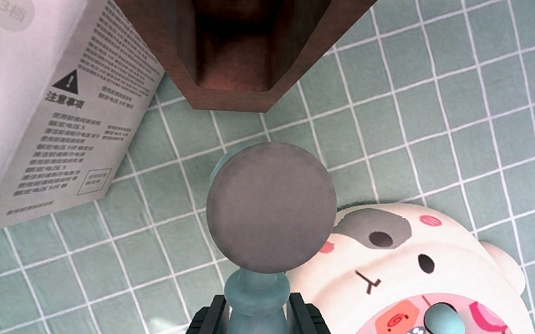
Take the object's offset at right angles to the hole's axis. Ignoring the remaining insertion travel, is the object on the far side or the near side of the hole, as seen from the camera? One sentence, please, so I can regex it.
It is on the far side.

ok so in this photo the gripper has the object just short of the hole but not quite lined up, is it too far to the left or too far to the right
too far to the right

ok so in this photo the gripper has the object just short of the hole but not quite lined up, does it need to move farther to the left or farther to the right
farther to the left

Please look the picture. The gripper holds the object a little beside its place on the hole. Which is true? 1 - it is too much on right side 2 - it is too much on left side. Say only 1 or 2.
1
